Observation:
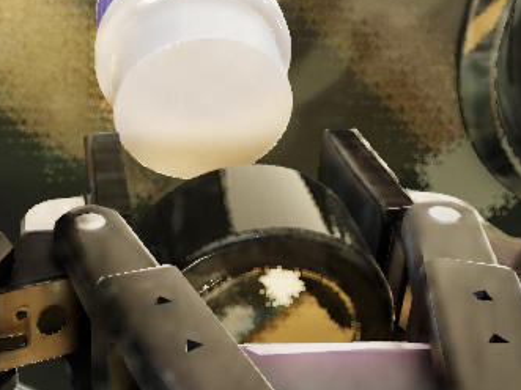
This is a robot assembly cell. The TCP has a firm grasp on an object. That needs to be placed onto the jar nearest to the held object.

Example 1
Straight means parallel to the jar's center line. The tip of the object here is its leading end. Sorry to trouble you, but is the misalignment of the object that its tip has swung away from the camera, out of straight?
Yes

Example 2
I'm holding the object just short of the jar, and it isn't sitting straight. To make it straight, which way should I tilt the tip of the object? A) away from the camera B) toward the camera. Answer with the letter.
B

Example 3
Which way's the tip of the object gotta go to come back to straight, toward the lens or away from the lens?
Toward

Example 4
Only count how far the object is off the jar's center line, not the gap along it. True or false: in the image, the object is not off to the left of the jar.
True

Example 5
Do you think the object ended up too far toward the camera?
No

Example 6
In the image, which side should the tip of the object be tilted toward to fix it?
Right
